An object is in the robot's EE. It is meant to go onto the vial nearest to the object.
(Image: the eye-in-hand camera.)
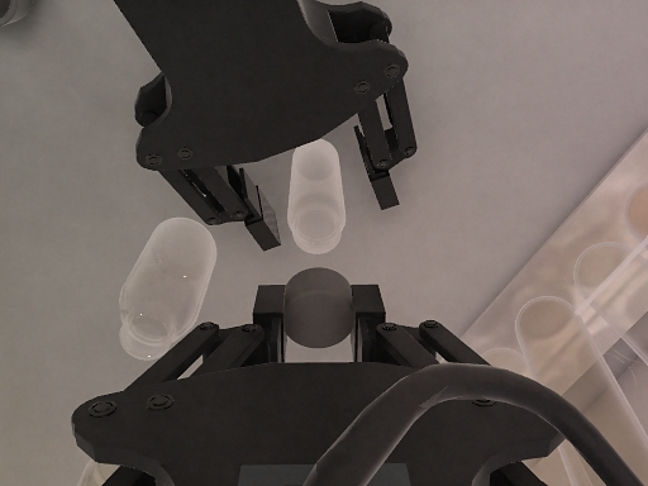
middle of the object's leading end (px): [317, 295]
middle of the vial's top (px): [317, 234]
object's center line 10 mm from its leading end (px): [318, 316]
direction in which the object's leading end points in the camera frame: [-0.01, -0.51, 0.86]
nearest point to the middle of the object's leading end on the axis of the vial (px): [318, 278]
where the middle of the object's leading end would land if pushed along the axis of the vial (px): [316, 249]
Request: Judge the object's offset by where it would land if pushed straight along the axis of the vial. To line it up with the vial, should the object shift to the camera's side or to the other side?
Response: the camera's side
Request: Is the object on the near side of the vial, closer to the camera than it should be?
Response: No
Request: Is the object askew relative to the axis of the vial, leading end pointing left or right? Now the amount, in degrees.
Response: right, 1 degree
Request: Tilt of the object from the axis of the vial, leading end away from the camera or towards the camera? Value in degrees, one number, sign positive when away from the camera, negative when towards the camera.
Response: -5
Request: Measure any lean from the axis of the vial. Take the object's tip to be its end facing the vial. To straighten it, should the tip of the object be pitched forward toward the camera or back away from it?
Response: The tip should be pitched back away from the camera.
